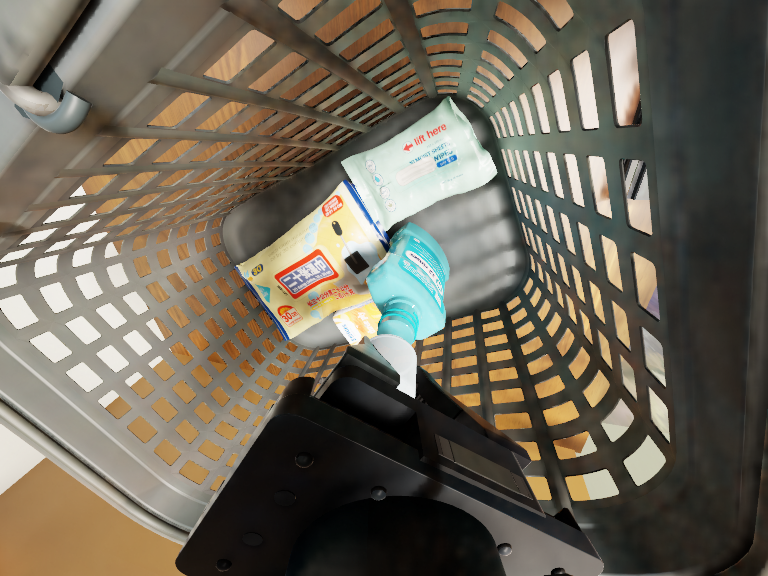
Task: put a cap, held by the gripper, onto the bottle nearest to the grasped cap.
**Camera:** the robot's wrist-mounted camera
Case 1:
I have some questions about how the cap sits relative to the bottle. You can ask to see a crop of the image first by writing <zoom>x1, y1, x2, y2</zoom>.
<zoom>340, 290, 450, 400</zoom>
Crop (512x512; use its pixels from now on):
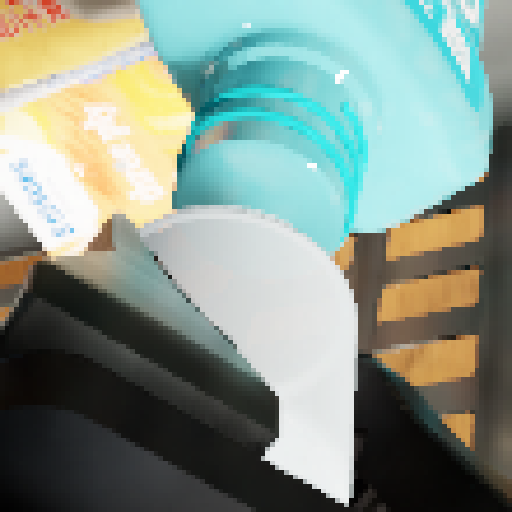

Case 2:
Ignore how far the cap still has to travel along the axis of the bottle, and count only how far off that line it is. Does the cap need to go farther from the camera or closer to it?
Farther from the camera, by 5.7 mm.

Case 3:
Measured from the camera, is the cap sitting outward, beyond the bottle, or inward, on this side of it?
Inward

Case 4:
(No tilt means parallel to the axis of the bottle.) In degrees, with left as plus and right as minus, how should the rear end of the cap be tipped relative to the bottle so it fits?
+8°

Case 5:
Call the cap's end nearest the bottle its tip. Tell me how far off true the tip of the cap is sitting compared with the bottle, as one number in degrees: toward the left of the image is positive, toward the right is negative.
8°
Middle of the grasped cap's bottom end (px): (224, 295)
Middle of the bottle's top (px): (255, 216)
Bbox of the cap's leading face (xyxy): [111, 205, 339, 377]
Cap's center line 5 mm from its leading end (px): (221, 322)
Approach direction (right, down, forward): [0.23, -0.48, 0.85]
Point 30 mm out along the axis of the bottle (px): (209, 360)
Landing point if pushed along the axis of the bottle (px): (260, 186)
